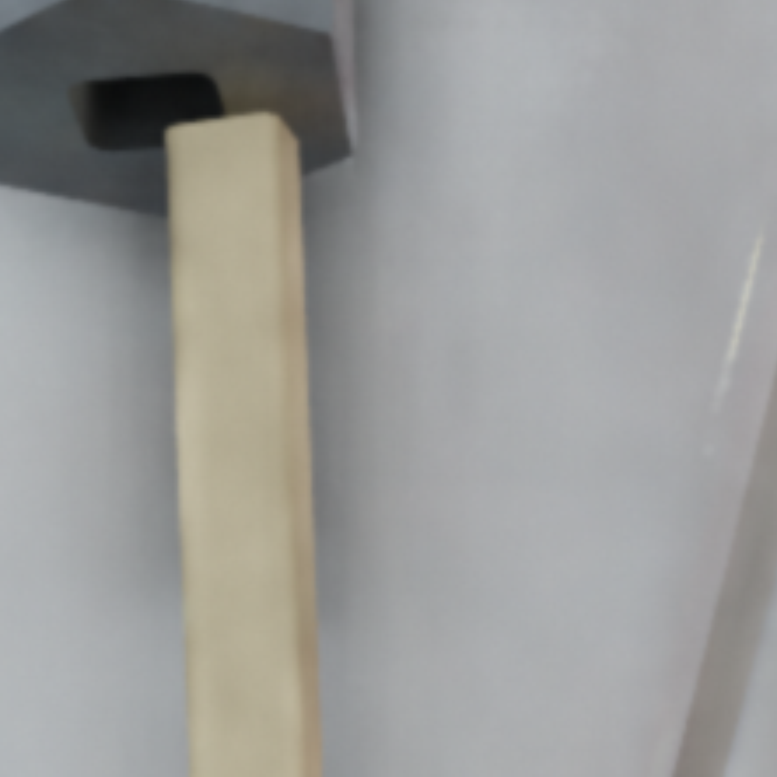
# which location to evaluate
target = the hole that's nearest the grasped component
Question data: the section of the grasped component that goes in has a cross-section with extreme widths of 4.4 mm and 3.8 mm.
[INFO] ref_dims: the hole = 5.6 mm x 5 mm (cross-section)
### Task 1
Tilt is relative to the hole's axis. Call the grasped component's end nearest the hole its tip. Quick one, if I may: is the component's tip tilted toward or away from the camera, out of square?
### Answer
Toward
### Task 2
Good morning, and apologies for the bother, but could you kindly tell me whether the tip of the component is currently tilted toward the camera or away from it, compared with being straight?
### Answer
Toward
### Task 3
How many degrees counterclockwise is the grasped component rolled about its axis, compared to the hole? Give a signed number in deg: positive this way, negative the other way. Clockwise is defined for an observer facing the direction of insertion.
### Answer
9
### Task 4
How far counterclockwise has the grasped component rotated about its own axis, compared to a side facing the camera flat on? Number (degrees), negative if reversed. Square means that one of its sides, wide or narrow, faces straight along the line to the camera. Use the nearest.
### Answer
17
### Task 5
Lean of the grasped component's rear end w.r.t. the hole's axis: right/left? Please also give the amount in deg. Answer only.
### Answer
right, 1°
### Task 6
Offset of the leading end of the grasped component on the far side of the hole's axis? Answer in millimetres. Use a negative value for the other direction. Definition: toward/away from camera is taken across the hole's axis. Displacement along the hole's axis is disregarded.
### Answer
0
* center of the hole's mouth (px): [149, 113]
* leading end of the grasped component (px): [232, 137]
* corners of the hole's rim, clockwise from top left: [61, 82], [213, 70], [233, 142], [90, 152]
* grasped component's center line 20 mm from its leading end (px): [252, 672]
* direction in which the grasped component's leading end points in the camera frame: [-0.04, -1.00, 0.00]
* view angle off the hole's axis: 60°
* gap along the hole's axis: 1 mm
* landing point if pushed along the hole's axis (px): [232, 108]
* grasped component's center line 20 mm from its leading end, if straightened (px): [241, 655]
